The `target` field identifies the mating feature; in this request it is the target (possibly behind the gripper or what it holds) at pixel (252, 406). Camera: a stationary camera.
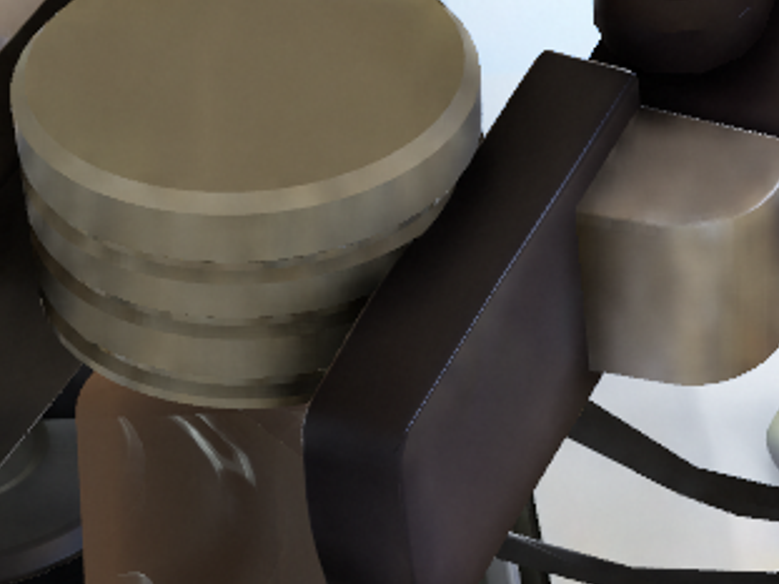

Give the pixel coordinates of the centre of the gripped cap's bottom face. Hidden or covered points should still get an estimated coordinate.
(264, 269)
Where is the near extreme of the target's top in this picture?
(253, 501)
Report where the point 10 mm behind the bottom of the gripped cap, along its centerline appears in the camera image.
(253, 150)
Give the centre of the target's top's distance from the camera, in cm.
25.4 cm
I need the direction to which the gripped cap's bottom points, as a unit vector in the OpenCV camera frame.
[-0.01, 0.74, 0.67]
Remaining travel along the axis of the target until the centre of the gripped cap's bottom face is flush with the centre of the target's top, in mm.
12.2 mm
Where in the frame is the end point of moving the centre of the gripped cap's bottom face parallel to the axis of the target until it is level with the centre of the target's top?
(267, 420)
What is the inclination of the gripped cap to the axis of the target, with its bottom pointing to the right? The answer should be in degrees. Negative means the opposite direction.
3
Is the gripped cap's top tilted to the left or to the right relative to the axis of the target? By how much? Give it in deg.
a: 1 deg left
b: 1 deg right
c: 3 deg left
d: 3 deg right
c
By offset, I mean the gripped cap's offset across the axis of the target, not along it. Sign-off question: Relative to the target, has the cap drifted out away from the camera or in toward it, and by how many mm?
In toward the camera, 2.0 mm
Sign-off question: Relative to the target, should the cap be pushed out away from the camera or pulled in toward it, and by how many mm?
Out away from the camera, 2.0 mm
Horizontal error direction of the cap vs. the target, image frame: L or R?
R
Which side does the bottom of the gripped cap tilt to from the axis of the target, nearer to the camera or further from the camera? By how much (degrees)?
8 deg further
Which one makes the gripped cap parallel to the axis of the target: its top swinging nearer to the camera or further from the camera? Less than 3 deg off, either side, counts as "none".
Further
